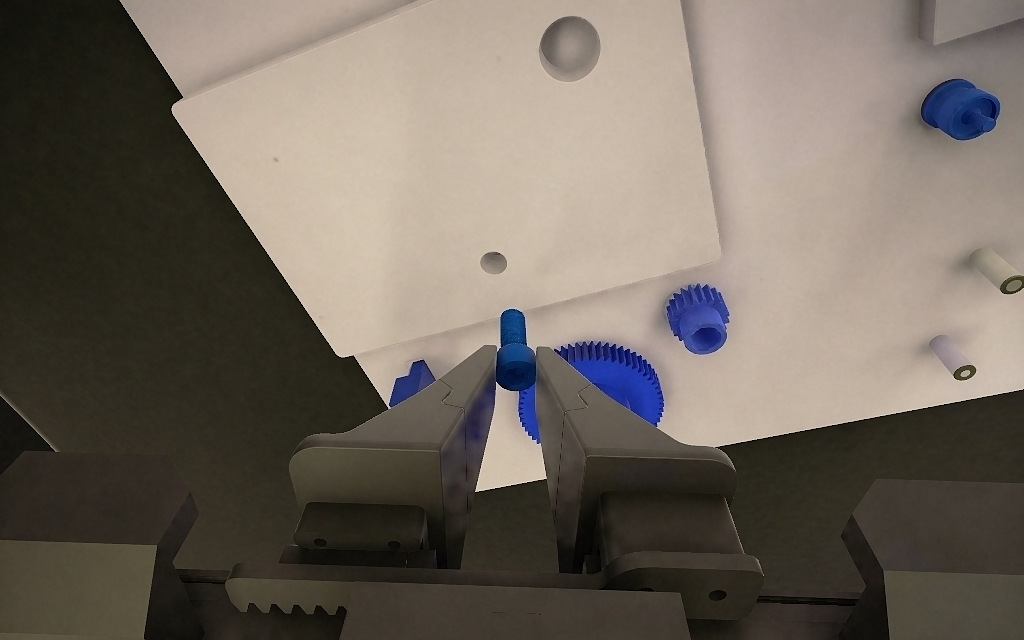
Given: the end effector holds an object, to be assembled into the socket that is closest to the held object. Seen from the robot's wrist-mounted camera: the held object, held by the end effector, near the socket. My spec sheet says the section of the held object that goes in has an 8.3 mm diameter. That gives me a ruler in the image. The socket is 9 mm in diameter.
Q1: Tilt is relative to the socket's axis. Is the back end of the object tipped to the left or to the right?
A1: right

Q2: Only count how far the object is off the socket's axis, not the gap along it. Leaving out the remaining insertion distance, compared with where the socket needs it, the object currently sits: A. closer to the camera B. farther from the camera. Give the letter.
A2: B

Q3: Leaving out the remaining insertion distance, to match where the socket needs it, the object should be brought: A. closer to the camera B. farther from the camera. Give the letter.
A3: A
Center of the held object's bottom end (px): (512, 318)
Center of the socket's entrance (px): (493, 263)
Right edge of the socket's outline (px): (506, 264)
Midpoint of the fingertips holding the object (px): (520, 355)
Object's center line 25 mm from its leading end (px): (515, 369)
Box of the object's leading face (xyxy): [500, 308, 525, 328]
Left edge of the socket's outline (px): (480, 262)
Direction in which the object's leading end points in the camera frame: [-0.03, -0.61, 0.79]
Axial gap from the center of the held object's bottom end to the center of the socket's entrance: 21 mm
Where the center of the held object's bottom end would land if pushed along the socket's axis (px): (515, 282)
